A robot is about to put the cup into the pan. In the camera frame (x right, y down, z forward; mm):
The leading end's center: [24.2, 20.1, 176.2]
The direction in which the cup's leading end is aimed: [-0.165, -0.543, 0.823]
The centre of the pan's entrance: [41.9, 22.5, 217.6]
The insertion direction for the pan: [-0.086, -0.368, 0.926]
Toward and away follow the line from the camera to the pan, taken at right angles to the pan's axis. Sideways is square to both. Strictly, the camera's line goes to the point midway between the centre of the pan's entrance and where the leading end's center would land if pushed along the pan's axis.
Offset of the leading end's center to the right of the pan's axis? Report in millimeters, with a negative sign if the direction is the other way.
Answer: -10.5

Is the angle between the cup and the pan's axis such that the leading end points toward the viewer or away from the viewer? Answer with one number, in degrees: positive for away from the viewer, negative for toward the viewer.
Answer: -12

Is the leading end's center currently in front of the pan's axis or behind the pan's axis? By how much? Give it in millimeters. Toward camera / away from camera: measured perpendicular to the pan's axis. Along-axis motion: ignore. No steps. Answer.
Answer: in front, 25.2 mm
